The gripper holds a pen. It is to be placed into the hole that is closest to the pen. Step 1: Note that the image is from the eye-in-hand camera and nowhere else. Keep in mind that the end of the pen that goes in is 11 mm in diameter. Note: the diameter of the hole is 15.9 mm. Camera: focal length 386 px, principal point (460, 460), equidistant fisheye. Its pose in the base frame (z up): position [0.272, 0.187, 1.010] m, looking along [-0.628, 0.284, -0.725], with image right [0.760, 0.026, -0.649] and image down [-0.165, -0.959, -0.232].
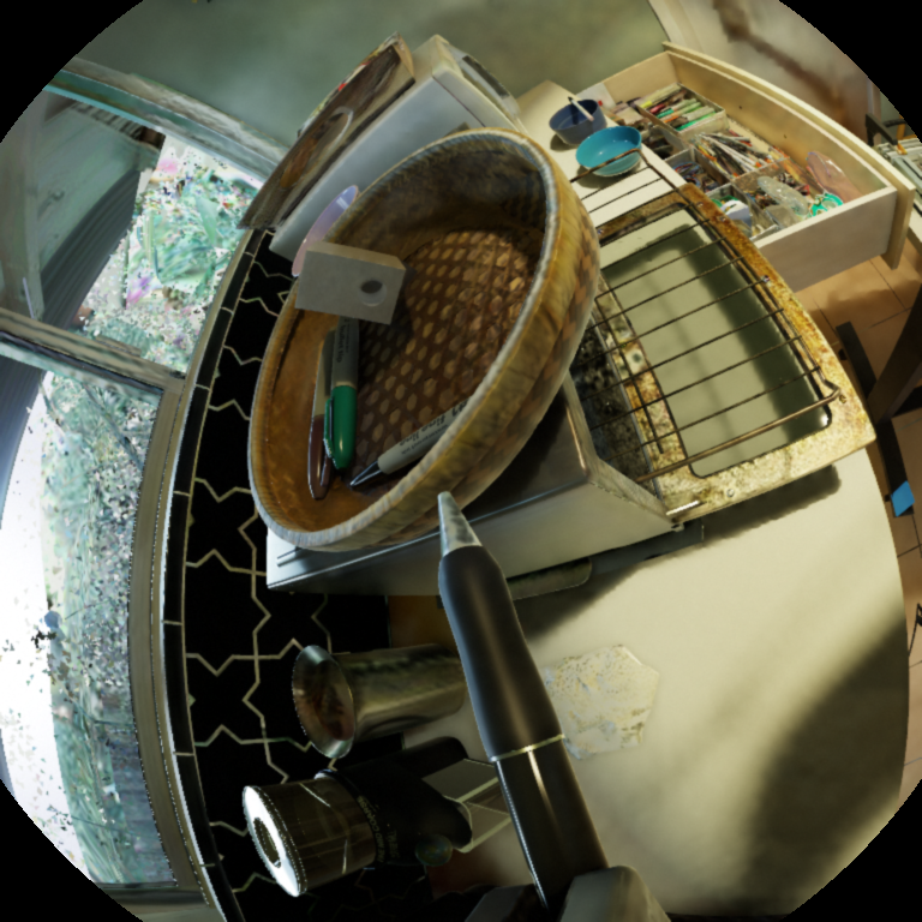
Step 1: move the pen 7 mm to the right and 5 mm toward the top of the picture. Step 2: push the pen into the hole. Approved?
Not yet. That move goes the wrong way. Tilt the pen's back end 7° toward the top of the picture, pivoting on its leading end. Shift the pen 7 mm to the left and 5 mm toward the top of the picture. Then push it straight in.
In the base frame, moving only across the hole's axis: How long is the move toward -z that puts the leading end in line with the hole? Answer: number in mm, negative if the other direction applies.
-8
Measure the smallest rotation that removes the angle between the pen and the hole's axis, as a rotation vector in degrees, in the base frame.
[-5, -2, 4]
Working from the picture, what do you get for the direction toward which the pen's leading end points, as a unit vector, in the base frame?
[-0.51, 0.85, -0.16]
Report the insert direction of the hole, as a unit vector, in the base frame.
[-0.56, 0.79, -0.26]
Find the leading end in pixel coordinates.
(444, 496)
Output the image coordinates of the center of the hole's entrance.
(372, 292)
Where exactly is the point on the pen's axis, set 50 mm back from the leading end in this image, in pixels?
(531, 760)
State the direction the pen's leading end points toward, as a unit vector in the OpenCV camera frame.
[-0.26, -0.69, 0.68]
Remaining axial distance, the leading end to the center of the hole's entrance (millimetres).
Can't tell exactly from nearly end-on: probably 151 to 174 mm. A look from the side would help.
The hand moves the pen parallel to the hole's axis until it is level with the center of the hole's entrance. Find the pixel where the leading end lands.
(385, 299)
